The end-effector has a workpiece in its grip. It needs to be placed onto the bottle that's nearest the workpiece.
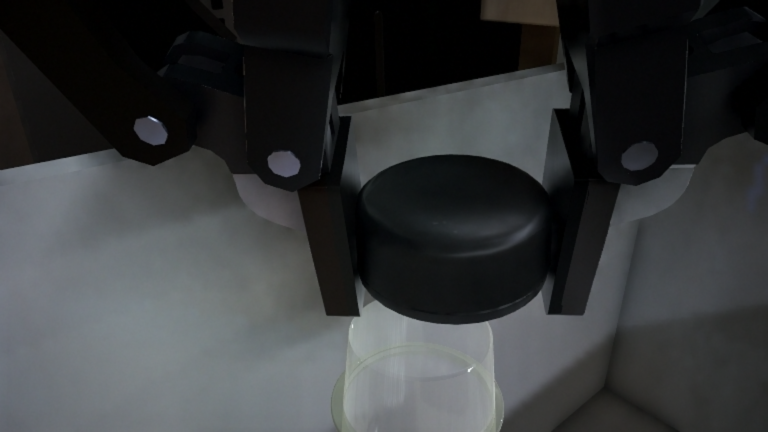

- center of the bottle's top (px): (420, 328)
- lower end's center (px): (450, 259)
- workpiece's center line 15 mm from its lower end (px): (450, 198)
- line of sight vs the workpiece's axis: 53°
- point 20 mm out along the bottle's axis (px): (421, 247)
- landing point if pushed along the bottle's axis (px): (448, 314)
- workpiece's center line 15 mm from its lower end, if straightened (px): (453, 194)
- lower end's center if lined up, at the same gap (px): (421, 272)
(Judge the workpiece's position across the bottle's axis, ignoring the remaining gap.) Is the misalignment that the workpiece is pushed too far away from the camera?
Yes
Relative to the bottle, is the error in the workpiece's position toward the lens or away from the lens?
Away from the lens
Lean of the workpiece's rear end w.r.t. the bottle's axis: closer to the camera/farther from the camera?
closer
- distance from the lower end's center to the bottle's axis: 8.2 mm
